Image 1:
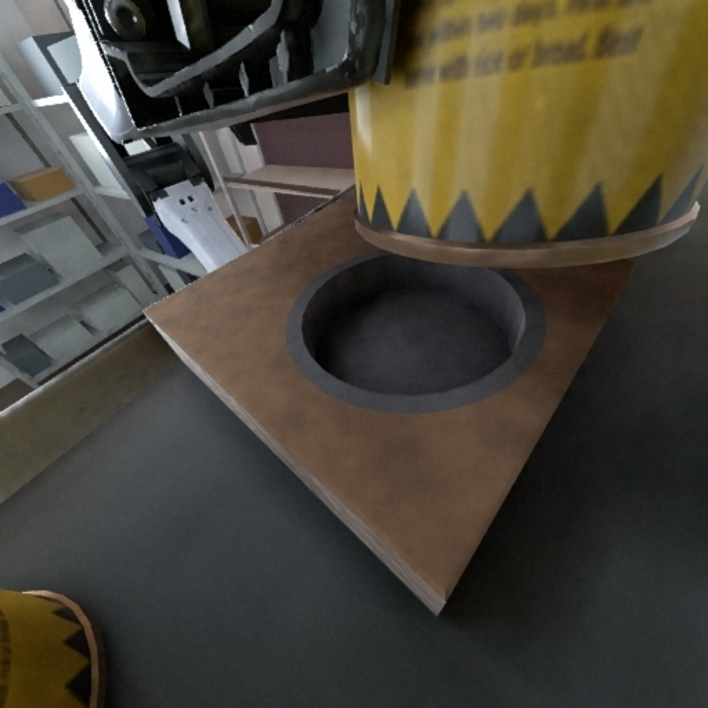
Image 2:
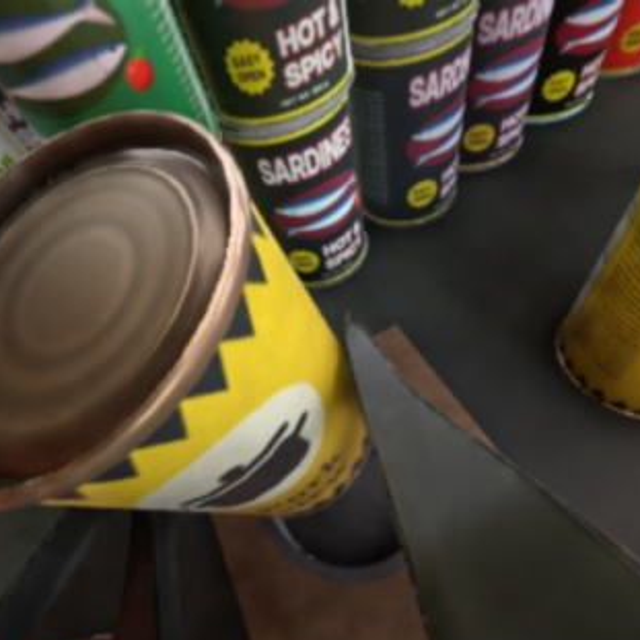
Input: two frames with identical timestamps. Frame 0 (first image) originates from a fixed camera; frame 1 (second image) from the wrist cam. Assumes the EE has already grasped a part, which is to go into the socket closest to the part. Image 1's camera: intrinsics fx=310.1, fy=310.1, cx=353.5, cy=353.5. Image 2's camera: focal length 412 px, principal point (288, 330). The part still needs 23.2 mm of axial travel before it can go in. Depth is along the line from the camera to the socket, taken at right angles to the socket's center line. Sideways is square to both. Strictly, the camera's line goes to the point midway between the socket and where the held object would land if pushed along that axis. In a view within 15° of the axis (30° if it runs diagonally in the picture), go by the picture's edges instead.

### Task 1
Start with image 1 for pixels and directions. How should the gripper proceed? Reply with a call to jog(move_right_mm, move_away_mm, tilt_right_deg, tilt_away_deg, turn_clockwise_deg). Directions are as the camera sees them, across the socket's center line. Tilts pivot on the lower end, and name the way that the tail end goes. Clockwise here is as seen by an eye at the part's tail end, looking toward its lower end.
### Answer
jog(-17.5, -0.3, 0, -9, 0)
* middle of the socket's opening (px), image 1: (406, 307)
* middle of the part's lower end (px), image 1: (496, 213)
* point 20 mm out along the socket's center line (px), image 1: (403, 232)
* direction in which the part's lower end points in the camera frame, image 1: [0.10, 0.79, 0.60]
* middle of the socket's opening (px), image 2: (344, 470)
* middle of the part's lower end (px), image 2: (285, 421)
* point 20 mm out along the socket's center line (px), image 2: (335, 453)
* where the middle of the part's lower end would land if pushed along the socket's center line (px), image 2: (301, 444)
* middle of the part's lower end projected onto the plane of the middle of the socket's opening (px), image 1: (478, 308)

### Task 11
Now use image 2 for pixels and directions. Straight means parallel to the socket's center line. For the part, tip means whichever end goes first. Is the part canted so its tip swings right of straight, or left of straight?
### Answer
Right

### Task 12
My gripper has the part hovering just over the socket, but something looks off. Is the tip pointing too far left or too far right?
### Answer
Too far right.
